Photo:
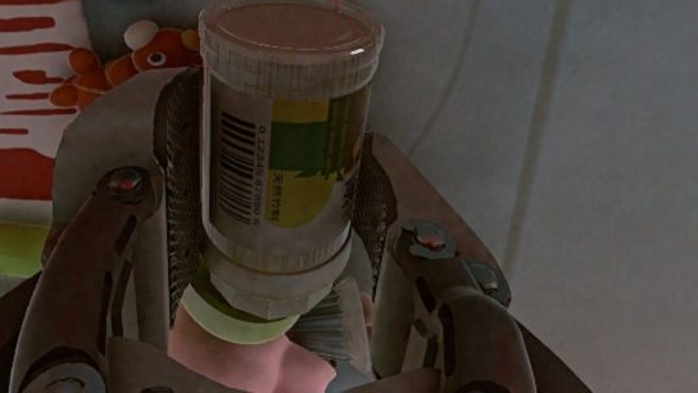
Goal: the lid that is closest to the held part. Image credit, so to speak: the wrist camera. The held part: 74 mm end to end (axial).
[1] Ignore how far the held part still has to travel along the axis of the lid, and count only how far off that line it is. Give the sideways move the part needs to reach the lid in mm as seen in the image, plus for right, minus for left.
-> -6.8 mm

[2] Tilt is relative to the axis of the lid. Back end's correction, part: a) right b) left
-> a

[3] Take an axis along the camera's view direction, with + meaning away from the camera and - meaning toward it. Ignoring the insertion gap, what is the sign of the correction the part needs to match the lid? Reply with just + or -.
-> +
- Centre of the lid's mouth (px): (249, 252)
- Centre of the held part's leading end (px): (272, 257)
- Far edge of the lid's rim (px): (267, 210)
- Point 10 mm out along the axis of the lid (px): (258, 228)
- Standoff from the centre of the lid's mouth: 6.6 mm
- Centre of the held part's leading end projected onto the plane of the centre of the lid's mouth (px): (265, 273)
